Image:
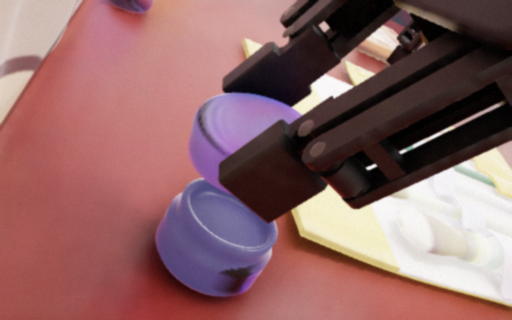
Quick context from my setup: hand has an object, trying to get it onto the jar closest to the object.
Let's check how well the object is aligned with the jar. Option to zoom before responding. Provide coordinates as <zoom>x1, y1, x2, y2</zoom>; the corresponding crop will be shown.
<zoom>70, 40, 350, 320</zoom>
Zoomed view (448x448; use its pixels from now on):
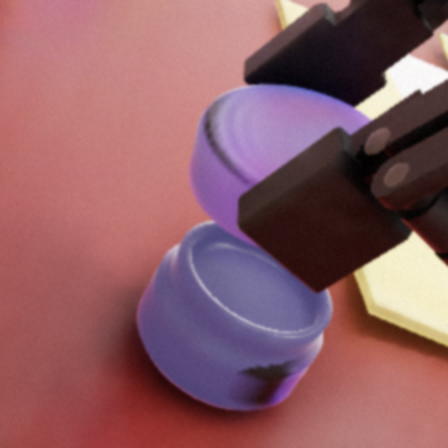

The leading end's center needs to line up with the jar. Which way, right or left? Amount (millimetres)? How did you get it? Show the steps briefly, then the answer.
Leading end at (288, 188), jar at (259, 276)
Gap along the axis ≈ 19.4 mm
Pushed straight on, it lands at (241, 268)
Its miss has a component of 19.4 px left
Scale that way ≈ 5.41 px/mm
Offset = 19.4 / 5.41 = 3.6 mm
=> 3.6 mm right

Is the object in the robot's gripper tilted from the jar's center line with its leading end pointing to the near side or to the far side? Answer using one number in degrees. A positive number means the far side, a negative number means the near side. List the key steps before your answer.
Leading end at (288, 188)
10 mm back along its center line: (302, 141)
If it were straight, that would be at (315, 142)
The difference has a component of 4.0 px to the near side
At about 2.44 px/mm, that's 4.0 / 2.44 = 1.6 mm
Its tail end leans asin(1.6 / 10) = 9° that way, so its leading end points to the far side
=> 9

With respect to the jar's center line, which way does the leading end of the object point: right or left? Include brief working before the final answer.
Leading end at (288, 188)
10 mm back along its center line: (302, 141)
If it were straight, that would be at (315, 142)
The difference has a component of 11.2 px left
At about 5.97 px/mm, that's 11.2 / 5.97 = 1.9 mm
Its tail end leans asin(1.9 / 10) = 11° that way, so its leading end points right
=> right

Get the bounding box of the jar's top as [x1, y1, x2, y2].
[180, 220, 332, 339]

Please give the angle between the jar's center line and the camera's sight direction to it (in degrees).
56

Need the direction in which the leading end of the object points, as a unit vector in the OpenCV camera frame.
[-0.24, 0.77, 0.59]

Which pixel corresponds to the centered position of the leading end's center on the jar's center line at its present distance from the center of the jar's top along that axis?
(307, 196)
